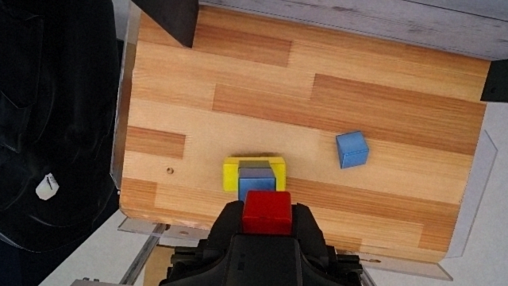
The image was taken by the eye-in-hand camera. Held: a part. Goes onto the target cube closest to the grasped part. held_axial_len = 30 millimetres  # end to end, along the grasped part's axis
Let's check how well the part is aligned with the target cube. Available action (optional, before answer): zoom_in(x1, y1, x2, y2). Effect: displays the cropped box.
zoom_in(210, 160, 320, 270)
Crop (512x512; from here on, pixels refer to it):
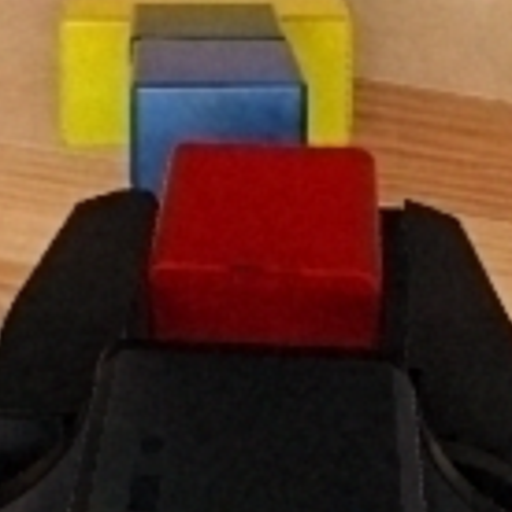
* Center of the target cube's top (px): (219,167)
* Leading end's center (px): (271,226)
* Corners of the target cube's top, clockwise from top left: (128,83), (309,81), (307,249), (130,251)
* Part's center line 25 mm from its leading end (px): (264,336)
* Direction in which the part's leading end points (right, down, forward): [0.08, -0.38, 0.92]
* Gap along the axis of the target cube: 25.4 mm
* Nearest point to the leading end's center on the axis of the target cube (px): (226,225)
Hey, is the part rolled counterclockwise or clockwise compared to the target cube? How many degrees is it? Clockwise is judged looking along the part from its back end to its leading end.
0°
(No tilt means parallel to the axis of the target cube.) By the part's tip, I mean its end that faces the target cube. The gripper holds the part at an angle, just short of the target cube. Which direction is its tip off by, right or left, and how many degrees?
Right, 8 degrees
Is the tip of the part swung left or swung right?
It's swung right.
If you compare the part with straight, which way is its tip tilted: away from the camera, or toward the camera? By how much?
Toward the camera, 12 degrees
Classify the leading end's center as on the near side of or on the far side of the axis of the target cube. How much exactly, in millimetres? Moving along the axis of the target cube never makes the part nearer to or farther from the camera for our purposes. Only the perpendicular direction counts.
Far side, 1.4 mm
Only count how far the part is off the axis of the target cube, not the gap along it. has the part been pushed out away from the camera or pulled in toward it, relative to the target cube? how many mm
pushed out away from the camera, 1.4 mm
